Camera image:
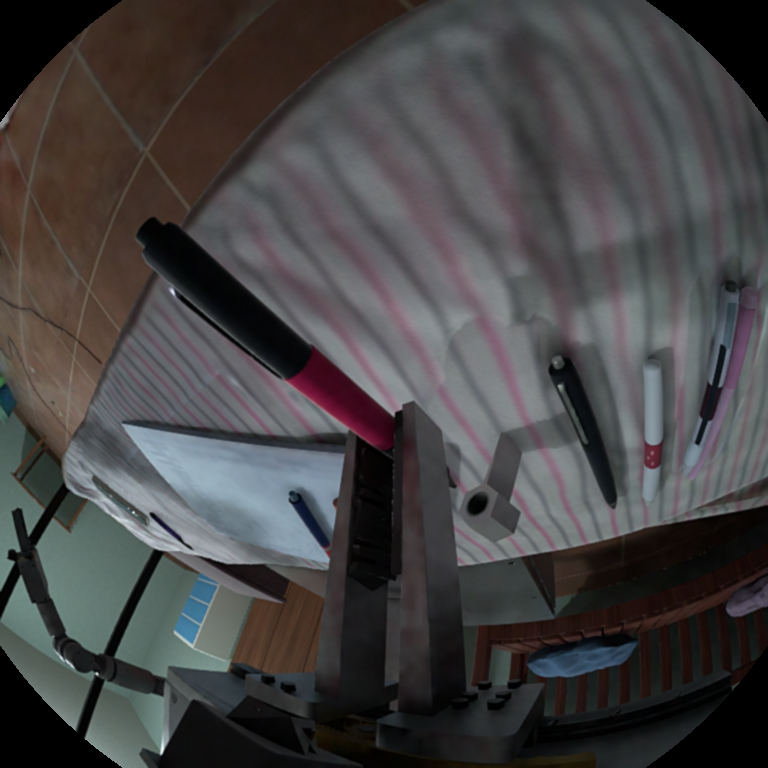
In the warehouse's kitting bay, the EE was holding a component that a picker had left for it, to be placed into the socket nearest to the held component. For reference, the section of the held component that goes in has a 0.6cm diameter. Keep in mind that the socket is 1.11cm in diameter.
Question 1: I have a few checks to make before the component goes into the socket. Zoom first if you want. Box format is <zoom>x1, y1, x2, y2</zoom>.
<zoom>420, 460, 520, 560</zoom>
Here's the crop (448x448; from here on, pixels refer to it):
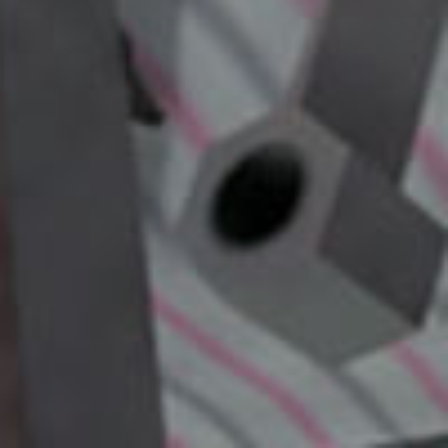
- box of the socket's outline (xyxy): [213, 149, 302, 245]
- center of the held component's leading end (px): (156, 118)
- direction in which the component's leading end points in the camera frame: [0.56, 0.54, 0.63]
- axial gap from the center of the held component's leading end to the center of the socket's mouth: 18 mm
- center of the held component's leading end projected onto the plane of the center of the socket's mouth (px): (257, 194)
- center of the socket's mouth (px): (257, 197)
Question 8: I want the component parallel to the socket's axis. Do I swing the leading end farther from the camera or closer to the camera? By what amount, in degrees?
21° closer
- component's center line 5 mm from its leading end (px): (135, 102)
